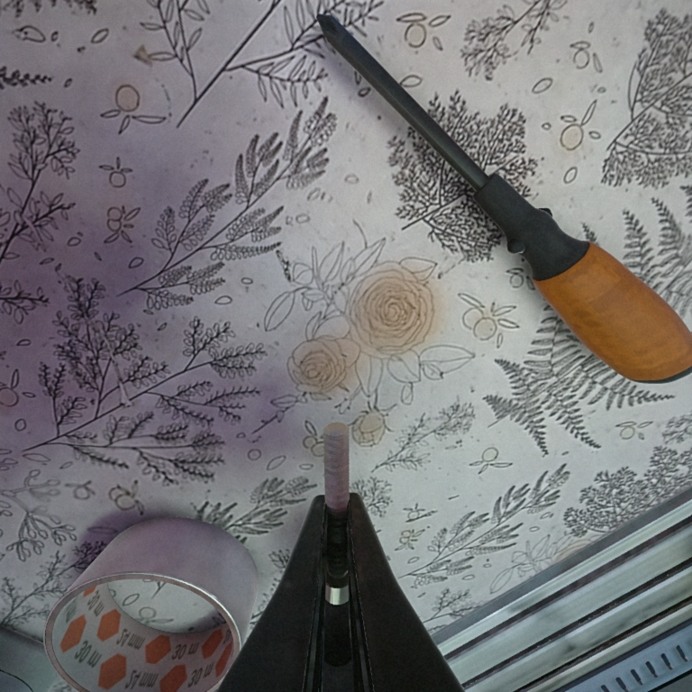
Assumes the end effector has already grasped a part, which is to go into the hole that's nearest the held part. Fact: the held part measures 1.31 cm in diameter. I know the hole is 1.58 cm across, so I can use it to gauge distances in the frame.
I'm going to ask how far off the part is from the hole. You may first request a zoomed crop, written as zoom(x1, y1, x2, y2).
zoom(200, 372, 520, 692)
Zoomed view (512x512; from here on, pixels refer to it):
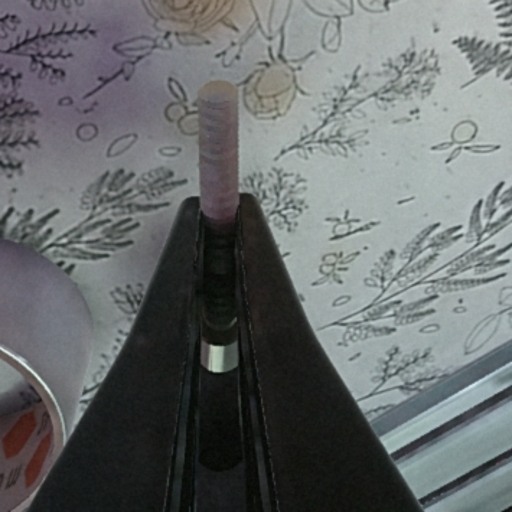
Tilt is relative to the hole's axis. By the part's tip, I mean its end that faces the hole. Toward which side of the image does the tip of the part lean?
Left
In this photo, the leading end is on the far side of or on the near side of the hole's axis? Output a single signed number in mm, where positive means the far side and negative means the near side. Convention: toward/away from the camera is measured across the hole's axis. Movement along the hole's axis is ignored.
5.4
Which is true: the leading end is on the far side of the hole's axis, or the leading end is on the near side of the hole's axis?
far side
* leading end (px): (221, 338)
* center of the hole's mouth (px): (221, 418)
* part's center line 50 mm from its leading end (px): (218, 145)
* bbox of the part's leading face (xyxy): [192, 307, 249, 374]
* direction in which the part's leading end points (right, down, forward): [0.00, 0.98, 0.20]
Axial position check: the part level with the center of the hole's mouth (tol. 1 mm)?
no
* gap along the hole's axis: 14.5 mm
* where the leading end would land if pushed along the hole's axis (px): (223, 386)
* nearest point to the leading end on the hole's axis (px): (218, 368)
